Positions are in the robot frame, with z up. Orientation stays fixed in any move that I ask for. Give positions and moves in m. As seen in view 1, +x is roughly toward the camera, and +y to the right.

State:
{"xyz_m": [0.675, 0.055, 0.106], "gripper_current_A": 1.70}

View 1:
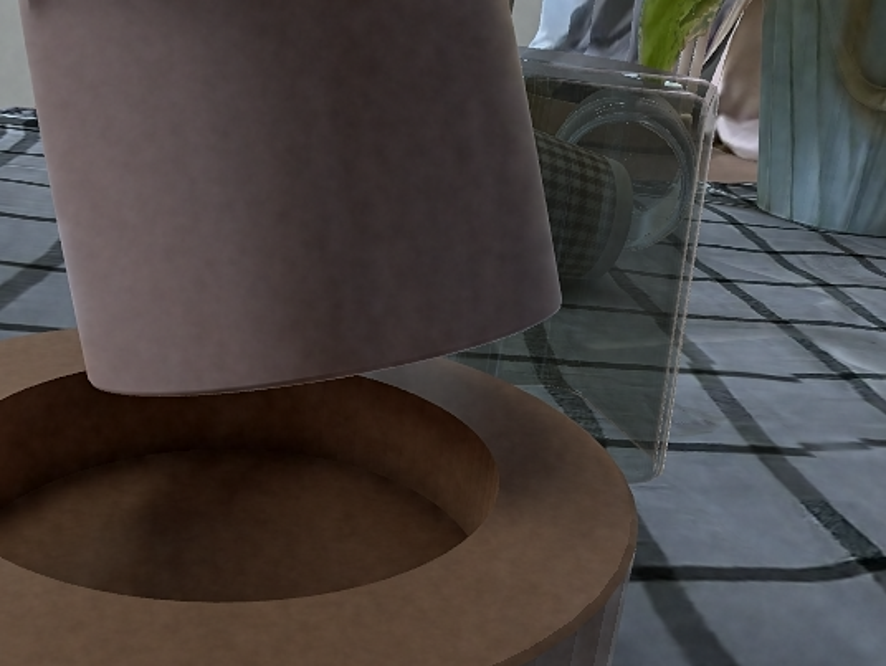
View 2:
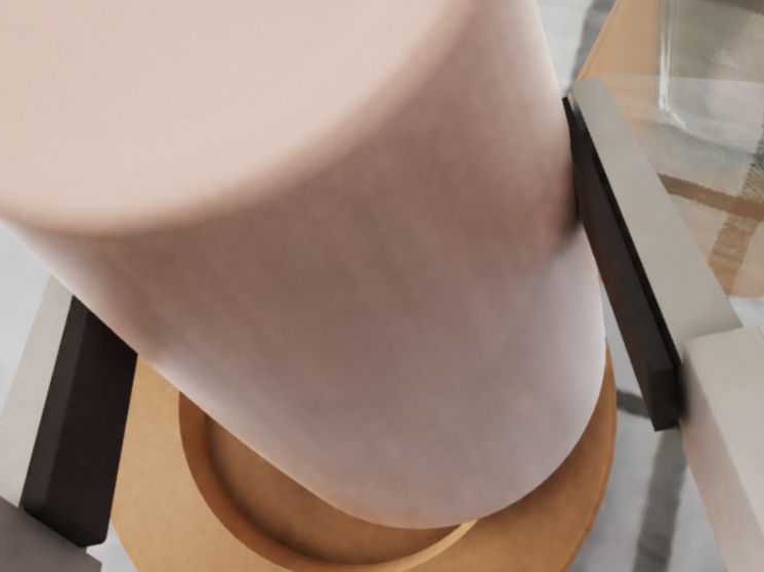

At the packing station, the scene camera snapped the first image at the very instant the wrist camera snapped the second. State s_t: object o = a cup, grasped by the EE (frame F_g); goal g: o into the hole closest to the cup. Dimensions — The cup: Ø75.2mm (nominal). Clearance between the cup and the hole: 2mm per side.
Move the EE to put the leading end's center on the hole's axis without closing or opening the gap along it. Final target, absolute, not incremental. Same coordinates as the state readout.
[0.693, 0.044, 0.106]
